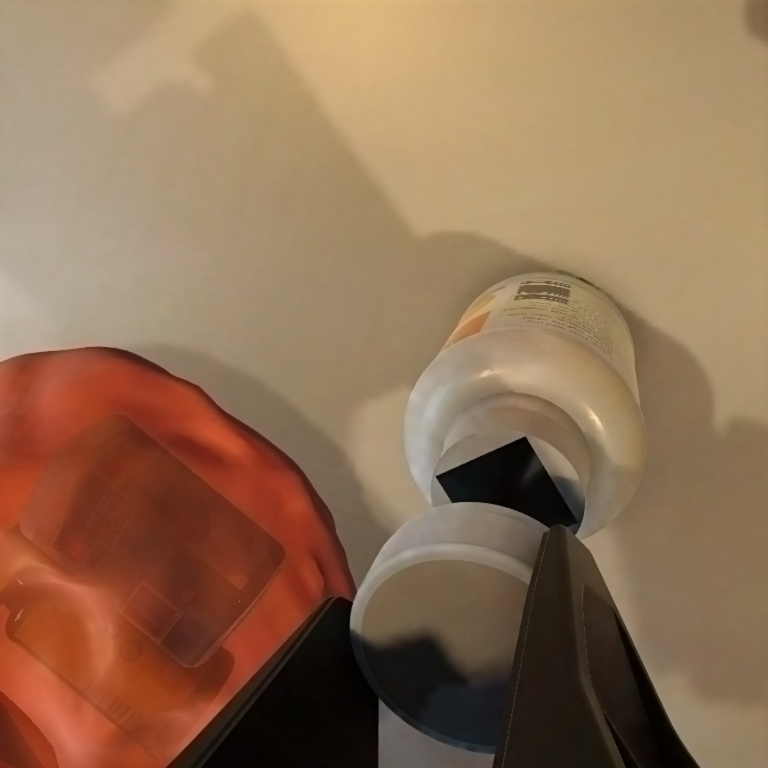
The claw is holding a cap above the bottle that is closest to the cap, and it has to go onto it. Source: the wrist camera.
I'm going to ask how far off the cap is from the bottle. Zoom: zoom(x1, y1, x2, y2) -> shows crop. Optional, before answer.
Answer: zoom(330, 330, 760, 760)
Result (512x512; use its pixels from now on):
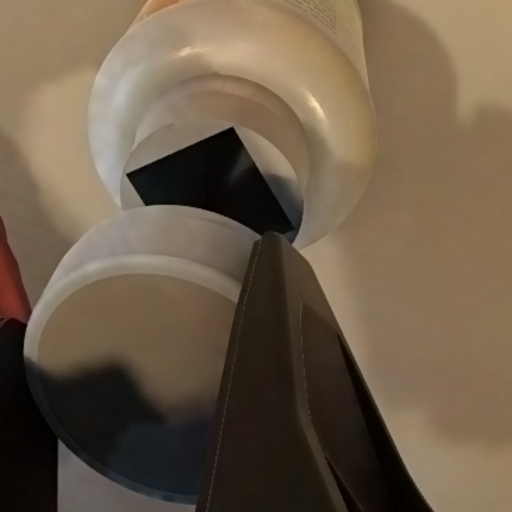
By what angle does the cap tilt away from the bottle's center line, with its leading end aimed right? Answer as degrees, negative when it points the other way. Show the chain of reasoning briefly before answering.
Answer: Leading end at (182, 321)
10 mm back along its center line: (169, 366)
If it were straight, that would be at (170, 368)
The difference has a component of 1.7 px left
At about 7.61 px/mm, that's 1.7 / 7.61 = 0.2 mm
Its rear end leans asin(0.2 / 10) = 1° that way, so its leading end points right
So: +1
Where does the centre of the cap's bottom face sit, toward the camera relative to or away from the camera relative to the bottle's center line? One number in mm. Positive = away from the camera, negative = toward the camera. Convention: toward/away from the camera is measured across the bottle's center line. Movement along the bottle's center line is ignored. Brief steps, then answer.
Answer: Leading end at (182, 321), bottle at (208, 201)
Gap along the axis ≈ 24.1 mm
Pushed straight on, it lands at (203, 232)
Its miss has a component of 30.9 px away from the camera
Scale that way ≈ 5.0 px/mm
Offset = 30.9 / 5.0 = 6.2 mm
So: +6.2
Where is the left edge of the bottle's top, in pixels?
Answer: (119, 177)
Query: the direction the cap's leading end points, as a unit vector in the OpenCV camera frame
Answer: [0.30, -0.33, 0.89]
